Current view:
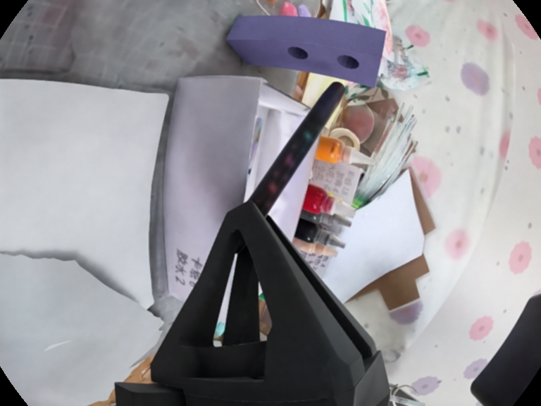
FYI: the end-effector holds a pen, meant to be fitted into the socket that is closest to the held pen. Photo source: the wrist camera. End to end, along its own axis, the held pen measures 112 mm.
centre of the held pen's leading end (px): (339, 85)
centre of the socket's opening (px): (347, 62)
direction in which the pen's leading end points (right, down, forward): [0.55, -0.83, 0.10]
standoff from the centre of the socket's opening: 16.5 mm
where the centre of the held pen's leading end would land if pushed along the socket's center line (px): (345, 64)

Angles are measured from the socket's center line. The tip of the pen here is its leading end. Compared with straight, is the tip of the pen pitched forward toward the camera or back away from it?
The tip is pitched back away from the camera.

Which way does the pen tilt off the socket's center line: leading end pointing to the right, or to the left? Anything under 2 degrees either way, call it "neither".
right

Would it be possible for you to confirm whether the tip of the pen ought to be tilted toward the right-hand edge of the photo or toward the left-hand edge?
It ought to be tilted toward the left-hand edge.

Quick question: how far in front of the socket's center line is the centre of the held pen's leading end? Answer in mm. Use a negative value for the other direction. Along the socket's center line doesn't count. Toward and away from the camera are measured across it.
-3.6

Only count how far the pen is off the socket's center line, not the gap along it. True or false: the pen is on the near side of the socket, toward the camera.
False
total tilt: 19 degrees
